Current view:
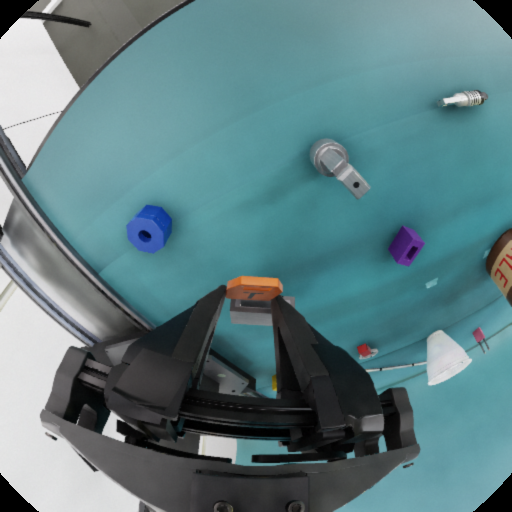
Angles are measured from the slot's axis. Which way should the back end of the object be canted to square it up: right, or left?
It should be canted left.
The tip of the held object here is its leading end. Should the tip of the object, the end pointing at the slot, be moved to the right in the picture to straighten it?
Yes
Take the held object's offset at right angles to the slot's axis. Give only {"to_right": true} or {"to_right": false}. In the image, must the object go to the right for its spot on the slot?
{"to_right": true}
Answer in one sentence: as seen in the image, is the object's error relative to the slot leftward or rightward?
Its error is leftward.
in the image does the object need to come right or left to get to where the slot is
right
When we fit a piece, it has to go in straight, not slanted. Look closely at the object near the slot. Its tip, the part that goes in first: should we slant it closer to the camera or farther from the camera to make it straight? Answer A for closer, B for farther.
A
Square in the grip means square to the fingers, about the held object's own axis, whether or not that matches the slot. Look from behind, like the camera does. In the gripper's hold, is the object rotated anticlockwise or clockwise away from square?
It's rotated anticlockwise by 6 degrees.
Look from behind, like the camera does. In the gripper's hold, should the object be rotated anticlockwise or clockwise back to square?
It should be rotated clockwise by 6 degrees.
